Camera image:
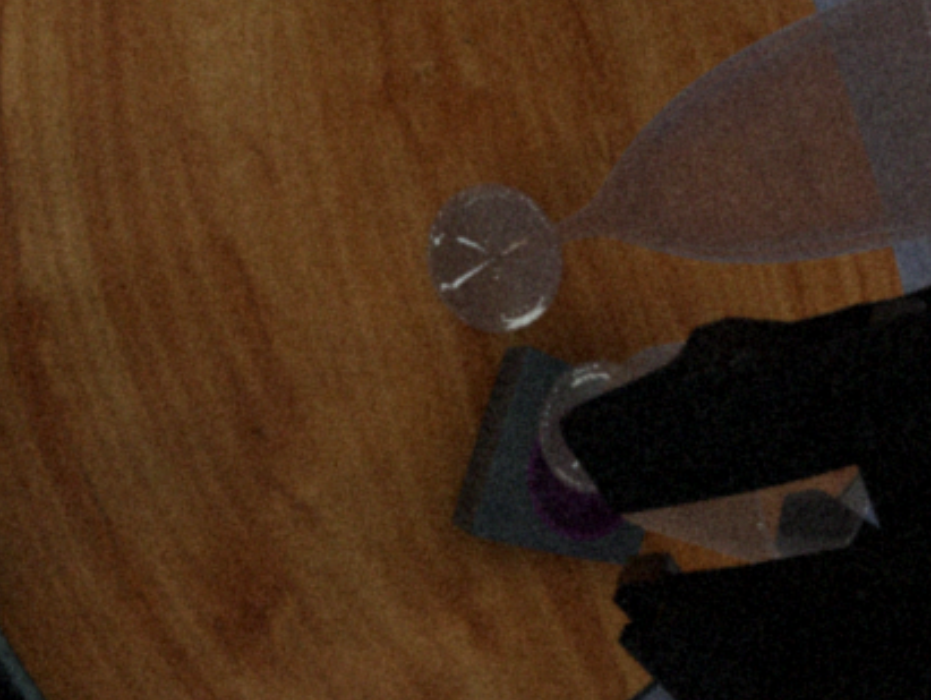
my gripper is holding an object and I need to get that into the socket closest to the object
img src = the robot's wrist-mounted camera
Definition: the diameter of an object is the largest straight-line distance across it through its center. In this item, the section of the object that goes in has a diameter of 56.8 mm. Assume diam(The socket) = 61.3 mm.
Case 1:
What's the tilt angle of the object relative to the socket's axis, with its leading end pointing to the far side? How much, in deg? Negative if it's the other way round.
1
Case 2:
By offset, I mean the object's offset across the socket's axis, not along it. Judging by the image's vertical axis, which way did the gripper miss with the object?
Up
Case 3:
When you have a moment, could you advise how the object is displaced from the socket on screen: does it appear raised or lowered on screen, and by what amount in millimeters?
Raised, 19.5 mm
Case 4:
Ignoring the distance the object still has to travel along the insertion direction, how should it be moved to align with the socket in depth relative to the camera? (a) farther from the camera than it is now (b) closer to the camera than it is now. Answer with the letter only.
a
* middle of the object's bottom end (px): (595, 426)
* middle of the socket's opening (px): (592, 470)
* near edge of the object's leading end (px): (539, 413)
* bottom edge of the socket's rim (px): (580, 534)
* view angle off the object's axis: 35°
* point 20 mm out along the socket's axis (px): (619, 476)
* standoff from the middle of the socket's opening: 15.1 mm
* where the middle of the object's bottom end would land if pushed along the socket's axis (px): (576, 424)
